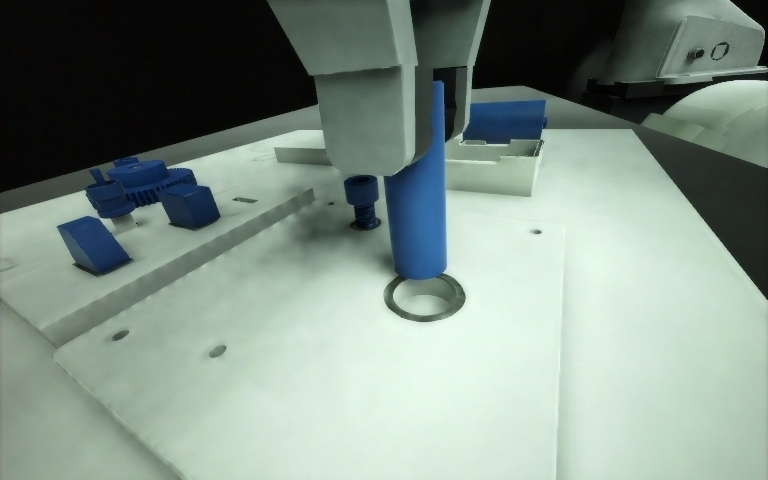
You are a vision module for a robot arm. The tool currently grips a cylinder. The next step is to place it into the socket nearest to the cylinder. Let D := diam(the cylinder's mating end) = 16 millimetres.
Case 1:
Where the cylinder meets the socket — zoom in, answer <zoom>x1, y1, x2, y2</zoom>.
<zoom>310, 130, 560, 380</zoom>
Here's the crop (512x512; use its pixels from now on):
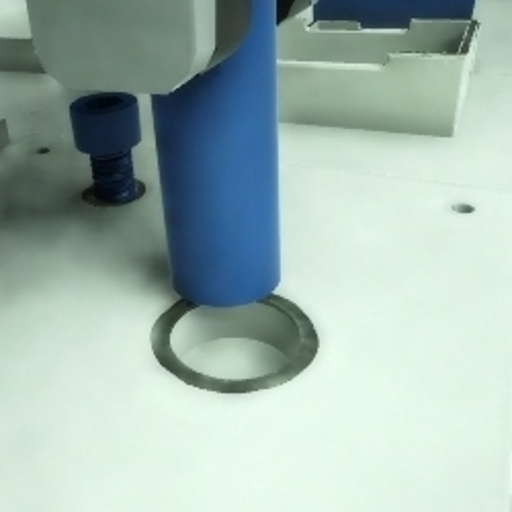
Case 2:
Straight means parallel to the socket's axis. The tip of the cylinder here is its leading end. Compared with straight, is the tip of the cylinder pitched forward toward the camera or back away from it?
The tip is pitched forward toward the camera.
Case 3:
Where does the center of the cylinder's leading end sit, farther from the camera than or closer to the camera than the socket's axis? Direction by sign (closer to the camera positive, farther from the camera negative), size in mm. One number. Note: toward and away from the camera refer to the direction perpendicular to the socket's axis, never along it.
-11.1
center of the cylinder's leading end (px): (225, 278)
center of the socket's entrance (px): (234, 333)
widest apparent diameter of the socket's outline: 130 px
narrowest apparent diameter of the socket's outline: 85 px
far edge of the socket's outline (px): (232, 295)
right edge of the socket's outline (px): (300, 333)
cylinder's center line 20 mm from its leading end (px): (217, 150)
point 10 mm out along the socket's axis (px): (232, 270)
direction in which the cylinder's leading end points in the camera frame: [0.11, 0.89, 0.45]
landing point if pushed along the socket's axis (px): (225, 285)
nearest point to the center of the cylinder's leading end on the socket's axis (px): (233, 326)
